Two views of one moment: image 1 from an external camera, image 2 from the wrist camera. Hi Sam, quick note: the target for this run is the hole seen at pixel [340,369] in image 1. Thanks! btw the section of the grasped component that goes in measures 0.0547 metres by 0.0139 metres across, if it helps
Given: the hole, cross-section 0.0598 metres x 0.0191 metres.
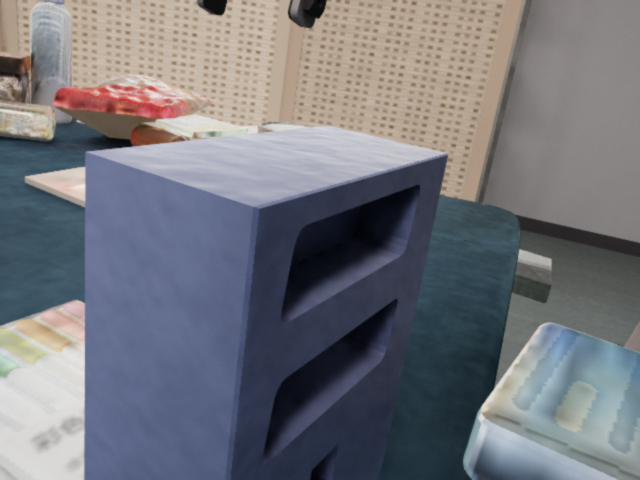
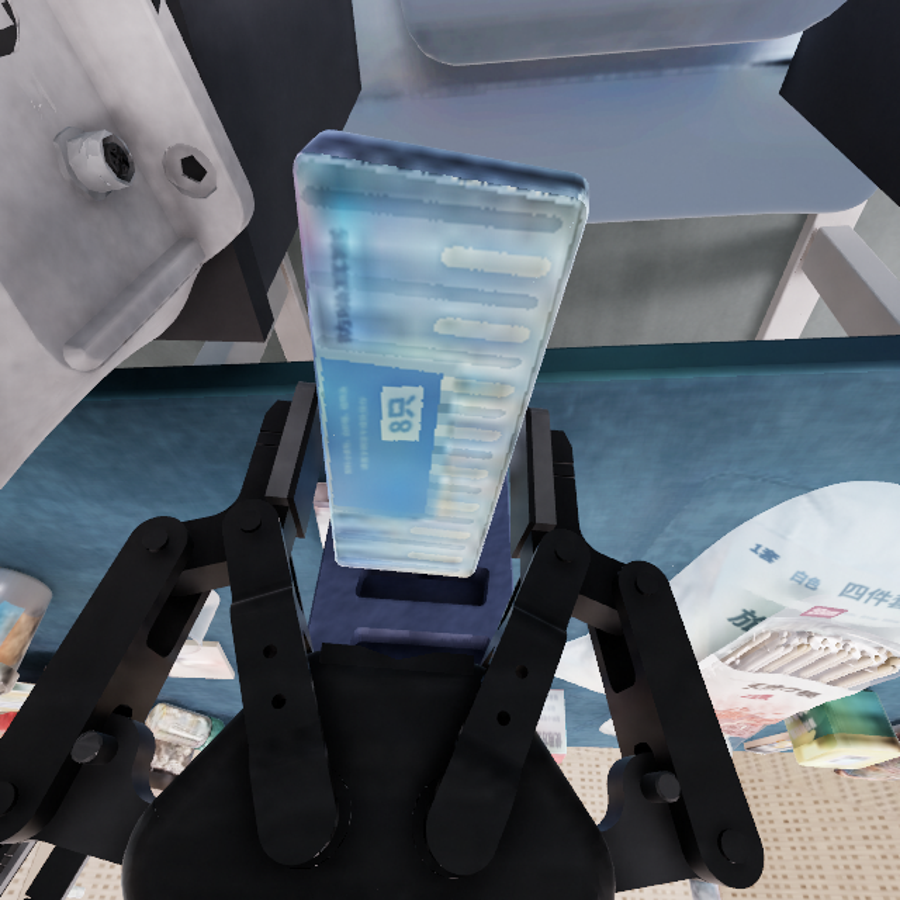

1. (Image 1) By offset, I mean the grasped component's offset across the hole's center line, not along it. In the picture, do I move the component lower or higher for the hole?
Move it lower in the picture.
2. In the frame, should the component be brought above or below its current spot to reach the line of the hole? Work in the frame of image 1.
Below
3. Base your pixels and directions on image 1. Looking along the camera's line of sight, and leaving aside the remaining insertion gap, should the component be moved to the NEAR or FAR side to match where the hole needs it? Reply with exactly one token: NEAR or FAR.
NEAR
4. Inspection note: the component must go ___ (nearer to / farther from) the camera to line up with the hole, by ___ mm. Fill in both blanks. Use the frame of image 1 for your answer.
Nearer to, 2.1 mm
